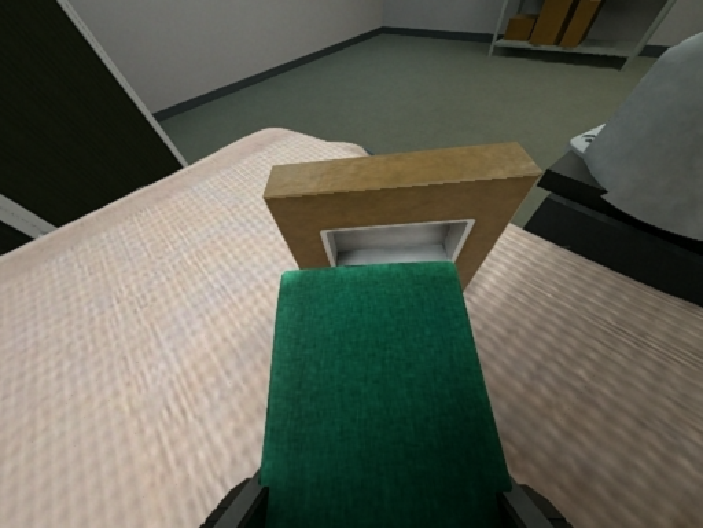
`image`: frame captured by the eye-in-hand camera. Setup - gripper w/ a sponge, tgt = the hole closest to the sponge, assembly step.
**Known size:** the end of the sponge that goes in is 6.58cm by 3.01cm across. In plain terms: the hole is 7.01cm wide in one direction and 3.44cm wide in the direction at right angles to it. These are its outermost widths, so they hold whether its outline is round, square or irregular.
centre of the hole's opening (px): [393, 248]
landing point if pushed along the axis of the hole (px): [363, 232]
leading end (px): [366, 279]
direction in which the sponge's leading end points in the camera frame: [-0.02, -0.88, 0.48]
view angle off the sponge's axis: 65 deg
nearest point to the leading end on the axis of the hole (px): [400, 293]
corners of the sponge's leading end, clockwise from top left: [281, 269], [452, 256], [435, 288], [304, 296]
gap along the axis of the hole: 28 mm
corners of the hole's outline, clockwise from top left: [325, 231], [468, 221], [450, 262], [336, 269]
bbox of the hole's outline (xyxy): [325, 221, 468, 269]
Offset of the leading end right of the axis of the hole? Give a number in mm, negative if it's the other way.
-15
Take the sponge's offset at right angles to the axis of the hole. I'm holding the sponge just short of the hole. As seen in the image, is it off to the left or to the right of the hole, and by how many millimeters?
To the left, 15 mm
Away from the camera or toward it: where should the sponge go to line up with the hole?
Away from it
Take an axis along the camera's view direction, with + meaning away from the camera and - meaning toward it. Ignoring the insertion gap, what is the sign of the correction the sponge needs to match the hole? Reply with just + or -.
+
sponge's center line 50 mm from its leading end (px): [374, 417]
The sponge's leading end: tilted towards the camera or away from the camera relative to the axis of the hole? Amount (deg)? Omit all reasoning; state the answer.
towards, 6 deg
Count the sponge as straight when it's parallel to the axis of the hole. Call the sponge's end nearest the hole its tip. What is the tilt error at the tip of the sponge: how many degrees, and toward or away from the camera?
6° toward the camera
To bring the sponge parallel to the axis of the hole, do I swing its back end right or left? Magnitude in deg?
right, 1 deg
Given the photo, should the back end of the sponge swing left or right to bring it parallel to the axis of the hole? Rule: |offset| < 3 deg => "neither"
neither
